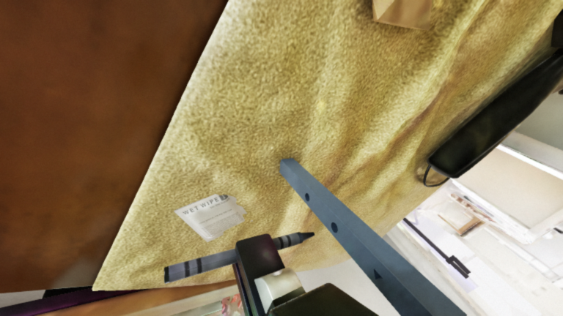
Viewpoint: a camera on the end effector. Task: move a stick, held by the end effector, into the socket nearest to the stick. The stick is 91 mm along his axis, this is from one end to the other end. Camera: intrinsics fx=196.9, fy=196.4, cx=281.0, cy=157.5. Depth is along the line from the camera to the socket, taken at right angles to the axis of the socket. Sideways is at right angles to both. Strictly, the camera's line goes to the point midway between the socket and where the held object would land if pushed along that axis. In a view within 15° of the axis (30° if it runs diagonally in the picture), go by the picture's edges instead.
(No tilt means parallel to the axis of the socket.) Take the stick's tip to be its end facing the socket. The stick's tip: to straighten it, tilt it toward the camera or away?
Toward, by 8°.

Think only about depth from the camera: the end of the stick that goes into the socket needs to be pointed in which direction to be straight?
Toward the camera

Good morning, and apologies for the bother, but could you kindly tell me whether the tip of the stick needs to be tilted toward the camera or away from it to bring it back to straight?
Toward
